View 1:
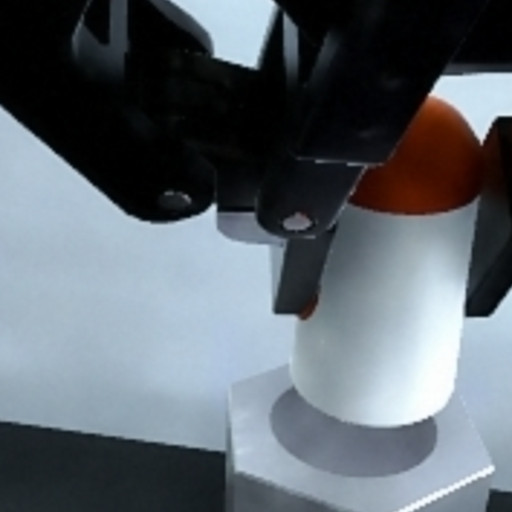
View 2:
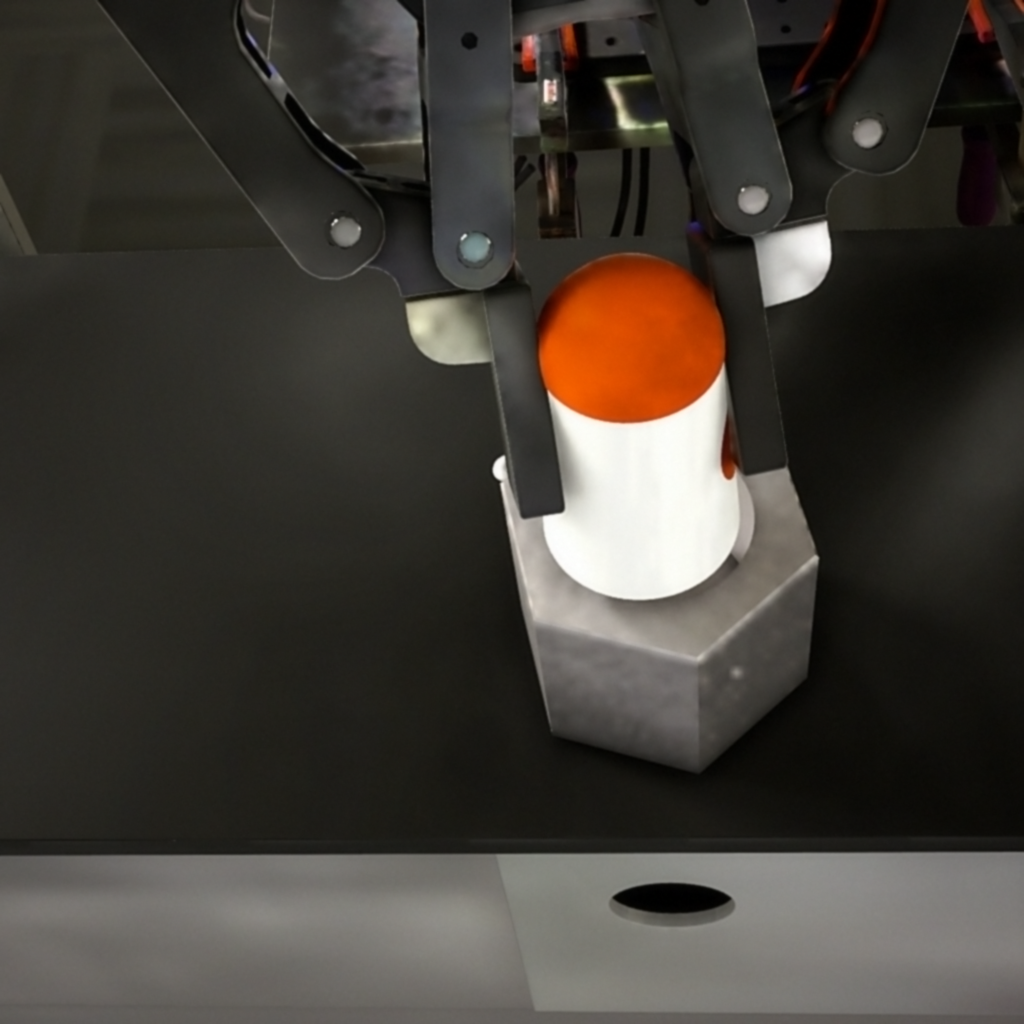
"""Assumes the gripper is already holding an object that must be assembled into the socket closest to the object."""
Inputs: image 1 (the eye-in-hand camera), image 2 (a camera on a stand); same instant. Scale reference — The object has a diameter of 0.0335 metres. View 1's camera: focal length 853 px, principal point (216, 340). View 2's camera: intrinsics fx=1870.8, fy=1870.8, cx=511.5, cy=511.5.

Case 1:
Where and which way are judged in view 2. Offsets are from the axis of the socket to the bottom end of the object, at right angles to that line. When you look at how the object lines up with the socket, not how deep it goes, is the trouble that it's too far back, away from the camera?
No
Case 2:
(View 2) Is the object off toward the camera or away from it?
toward
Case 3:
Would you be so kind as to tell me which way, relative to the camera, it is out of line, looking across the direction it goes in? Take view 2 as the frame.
Toward the camera
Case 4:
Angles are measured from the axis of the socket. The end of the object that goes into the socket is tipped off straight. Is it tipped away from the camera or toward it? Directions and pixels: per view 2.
toward
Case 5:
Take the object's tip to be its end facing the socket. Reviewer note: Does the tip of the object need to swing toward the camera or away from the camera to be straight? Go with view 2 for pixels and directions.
The tip needs to swing 4° away from the camera.
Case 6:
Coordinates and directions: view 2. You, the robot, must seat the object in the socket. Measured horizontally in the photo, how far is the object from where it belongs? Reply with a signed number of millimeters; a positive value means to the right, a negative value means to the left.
-2.6 mm
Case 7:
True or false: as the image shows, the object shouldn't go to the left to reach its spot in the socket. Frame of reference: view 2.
True
